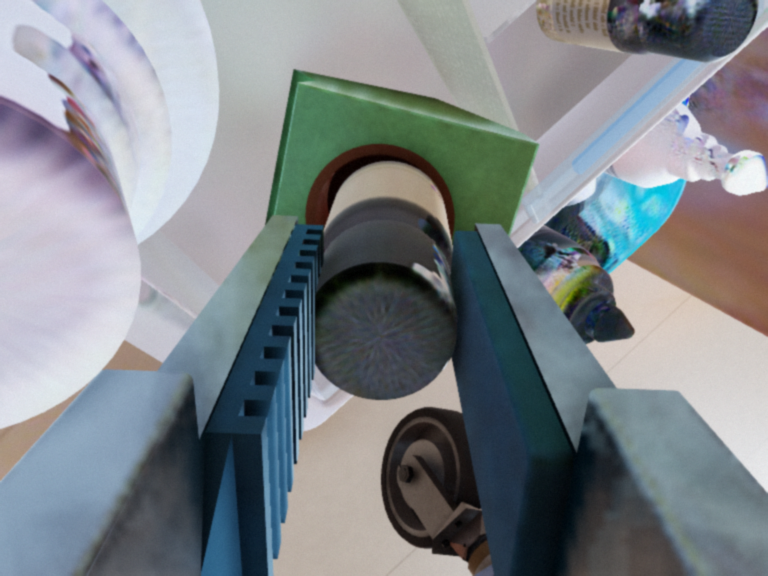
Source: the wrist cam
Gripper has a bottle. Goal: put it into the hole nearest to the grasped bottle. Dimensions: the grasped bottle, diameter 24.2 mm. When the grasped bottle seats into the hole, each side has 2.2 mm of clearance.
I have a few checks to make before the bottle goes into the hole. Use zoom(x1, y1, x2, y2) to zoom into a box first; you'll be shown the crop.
zoom(240, 60, 540, 360)
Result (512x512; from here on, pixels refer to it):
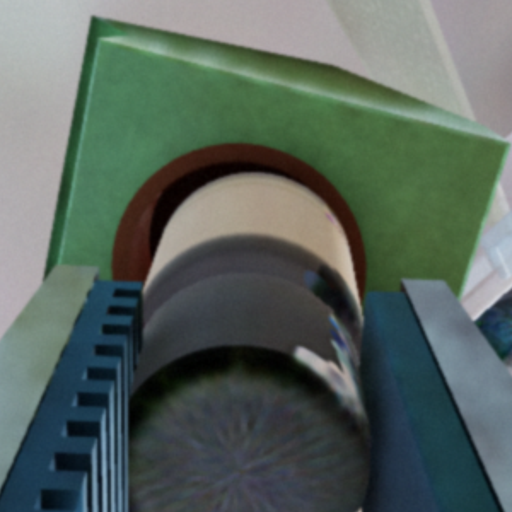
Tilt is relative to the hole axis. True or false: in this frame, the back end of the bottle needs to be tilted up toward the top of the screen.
True
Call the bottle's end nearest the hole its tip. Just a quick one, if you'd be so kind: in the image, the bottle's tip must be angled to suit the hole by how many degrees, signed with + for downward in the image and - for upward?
+2°
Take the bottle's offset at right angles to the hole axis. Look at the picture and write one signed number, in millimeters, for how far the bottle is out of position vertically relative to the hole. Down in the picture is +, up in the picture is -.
-2 mm
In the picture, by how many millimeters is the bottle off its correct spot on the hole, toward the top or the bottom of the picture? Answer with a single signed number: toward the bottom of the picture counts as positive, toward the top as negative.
-2 mm
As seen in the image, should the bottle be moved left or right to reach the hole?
Left
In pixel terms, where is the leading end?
(253, 266)
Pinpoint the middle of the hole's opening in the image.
(238, 273)
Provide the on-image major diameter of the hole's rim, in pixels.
221 px
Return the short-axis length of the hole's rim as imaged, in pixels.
214 px
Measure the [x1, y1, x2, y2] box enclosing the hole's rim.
[129, 161, 348, 377]
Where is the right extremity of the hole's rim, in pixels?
(348, 274)
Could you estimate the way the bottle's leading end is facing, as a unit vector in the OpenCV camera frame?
[0.03, -0.38, 0.93]
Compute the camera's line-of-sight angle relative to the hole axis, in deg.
14°
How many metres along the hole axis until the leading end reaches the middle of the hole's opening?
Can't tell exactly from nearly end-on: roughly 0.000 to 0.008 m. A look from the side would settle it.
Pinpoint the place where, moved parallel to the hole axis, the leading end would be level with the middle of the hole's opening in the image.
(255, 261)
